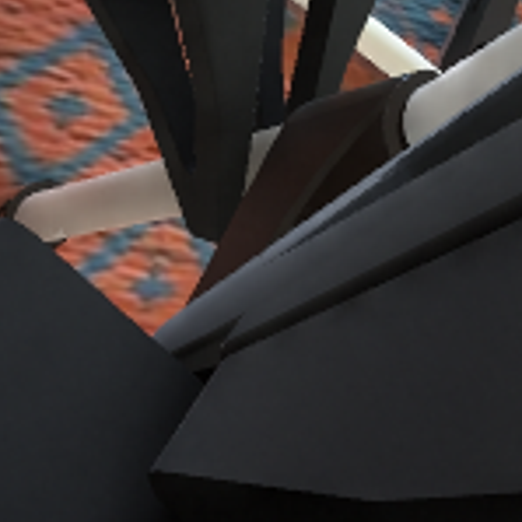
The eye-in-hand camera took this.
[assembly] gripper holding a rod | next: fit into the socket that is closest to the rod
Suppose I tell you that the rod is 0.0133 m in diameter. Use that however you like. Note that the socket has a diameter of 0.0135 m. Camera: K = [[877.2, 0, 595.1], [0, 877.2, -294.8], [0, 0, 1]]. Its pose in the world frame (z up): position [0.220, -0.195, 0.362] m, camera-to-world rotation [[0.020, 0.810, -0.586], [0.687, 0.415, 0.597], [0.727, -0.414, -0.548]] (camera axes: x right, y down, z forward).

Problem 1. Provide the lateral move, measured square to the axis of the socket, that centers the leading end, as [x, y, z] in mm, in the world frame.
[0.1, 0.2, 0.0]

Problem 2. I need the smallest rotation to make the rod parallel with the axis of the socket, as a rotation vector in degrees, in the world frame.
[-9, 7, 0]

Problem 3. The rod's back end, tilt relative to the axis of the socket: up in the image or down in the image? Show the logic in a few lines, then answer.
Leading end at x=437, y=123
10 mm back along its center line: x=467, y=106
If it were straight, that would be at x=474, y=114
The difference has a component of 9.7 px up in the image
At about 6.34 px/mm, that's 9.7 / 6.34 = 1.5 mm
Its back end leans asin(1.5 / 10) = 9° that way, so its leading end points down in the image
Answer: up

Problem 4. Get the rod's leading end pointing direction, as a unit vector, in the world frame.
[0.11, 0.15, -0.98]

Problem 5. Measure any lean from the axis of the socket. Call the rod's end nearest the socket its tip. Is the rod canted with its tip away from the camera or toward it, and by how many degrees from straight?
Tip away from the camera, 7°

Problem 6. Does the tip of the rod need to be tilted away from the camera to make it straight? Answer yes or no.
no
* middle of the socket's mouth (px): x=428, y=126
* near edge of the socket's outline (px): x=397, y=134
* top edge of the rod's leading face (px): x=429, y=84
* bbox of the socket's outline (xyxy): [397, 85, 458, 168]
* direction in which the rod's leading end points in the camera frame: [-0.61, 0.56, 0.56]
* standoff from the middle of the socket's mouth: 2.8 mm
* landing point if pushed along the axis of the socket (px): x=427, y=125
